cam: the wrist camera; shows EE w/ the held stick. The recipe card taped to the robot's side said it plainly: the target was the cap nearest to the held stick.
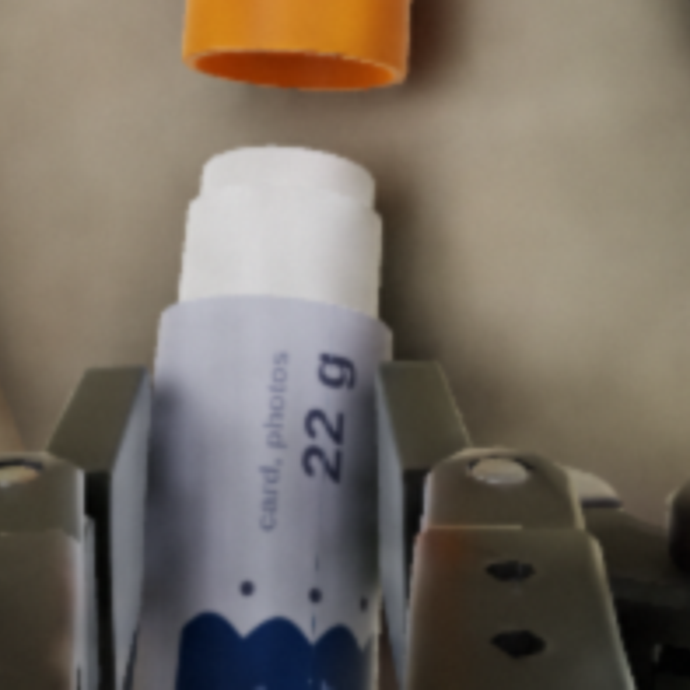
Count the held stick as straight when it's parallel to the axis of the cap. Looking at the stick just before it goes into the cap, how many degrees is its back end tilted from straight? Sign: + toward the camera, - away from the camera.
+15.0°

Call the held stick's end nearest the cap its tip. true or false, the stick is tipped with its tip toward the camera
false

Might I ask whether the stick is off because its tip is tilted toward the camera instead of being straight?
No
